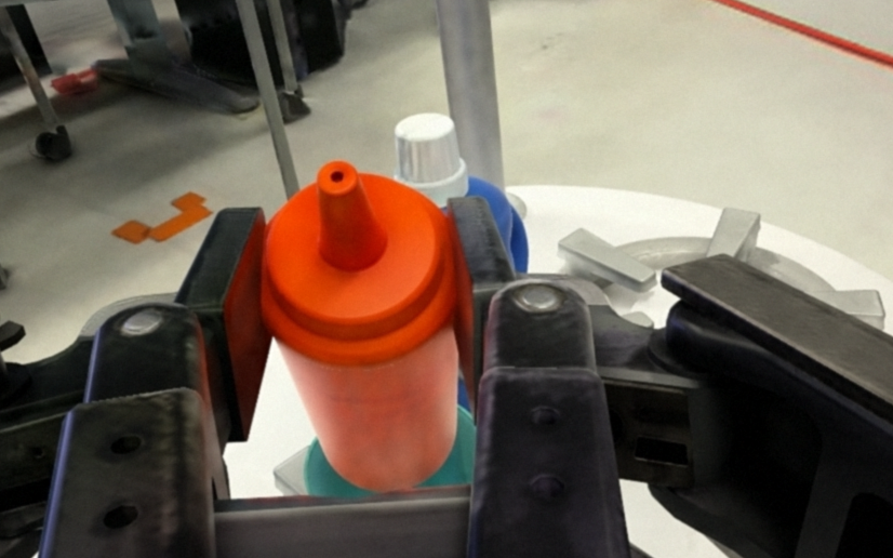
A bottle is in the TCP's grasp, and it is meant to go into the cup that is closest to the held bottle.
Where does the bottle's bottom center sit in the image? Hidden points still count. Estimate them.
(388, 425)

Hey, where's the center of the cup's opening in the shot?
(395, 456)

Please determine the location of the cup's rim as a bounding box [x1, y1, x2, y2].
[308, 394, 483, 528]

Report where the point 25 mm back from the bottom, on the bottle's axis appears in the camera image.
(381, 391)

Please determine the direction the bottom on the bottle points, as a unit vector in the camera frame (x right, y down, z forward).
[-0.01, 0.44, 0.90]

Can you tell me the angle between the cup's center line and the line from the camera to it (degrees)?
42.8

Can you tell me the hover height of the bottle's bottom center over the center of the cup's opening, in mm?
11.2

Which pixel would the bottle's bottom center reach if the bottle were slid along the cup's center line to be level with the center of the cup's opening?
(394, 454)

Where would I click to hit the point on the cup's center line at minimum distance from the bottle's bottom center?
(389, 426)

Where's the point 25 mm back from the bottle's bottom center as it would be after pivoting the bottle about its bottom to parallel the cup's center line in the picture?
(372, 352)

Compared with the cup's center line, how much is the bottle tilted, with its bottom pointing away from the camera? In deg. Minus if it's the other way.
26.8

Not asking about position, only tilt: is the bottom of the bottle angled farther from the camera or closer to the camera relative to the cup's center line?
Farther

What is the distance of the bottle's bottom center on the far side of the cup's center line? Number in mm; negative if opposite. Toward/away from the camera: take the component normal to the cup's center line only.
0.5

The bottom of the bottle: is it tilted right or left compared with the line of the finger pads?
Right
